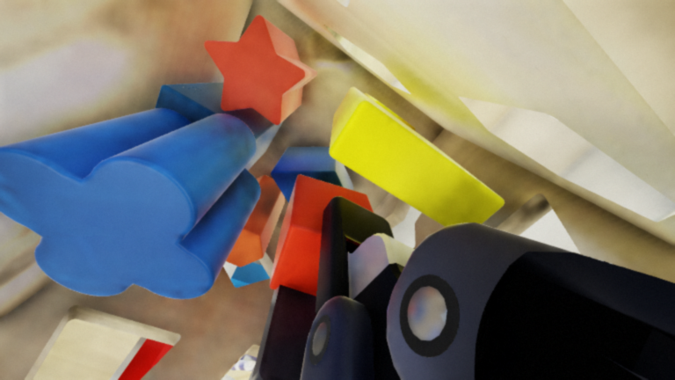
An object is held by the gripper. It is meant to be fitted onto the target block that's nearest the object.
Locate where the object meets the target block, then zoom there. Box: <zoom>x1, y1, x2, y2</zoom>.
<zoom>240, 100, 430, 290</zoom>
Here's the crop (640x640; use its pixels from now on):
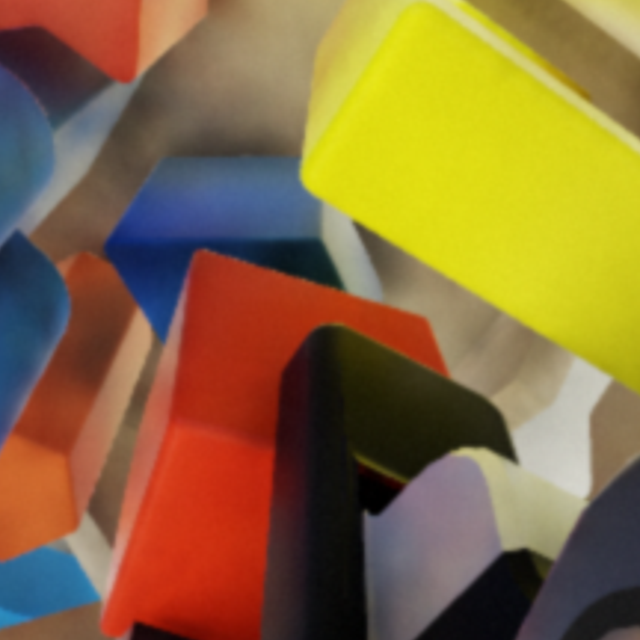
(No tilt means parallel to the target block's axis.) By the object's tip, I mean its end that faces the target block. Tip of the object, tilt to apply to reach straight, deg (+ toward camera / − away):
-2°
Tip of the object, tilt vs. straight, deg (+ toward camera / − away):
2°
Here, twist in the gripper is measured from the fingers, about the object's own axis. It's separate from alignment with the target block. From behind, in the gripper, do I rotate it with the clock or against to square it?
with
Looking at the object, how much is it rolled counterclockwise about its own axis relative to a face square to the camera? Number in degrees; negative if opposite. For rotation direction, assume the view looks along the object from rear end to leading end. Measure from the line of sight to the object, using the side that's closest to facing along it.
-14
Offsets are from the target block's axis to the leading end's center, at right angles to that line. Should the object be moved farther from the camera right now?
Yes
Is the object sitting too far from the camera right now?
No
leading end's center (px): [279, 375]
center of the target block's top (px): [262, 330]
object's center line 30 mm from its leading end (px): [263, 558]
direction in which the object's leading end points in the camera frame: [-0.01, -0.49, 0.87]
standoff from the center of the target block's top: 13.3 mm
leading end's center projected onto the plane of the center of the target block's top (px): [284, 324]
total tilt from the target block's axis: 2°
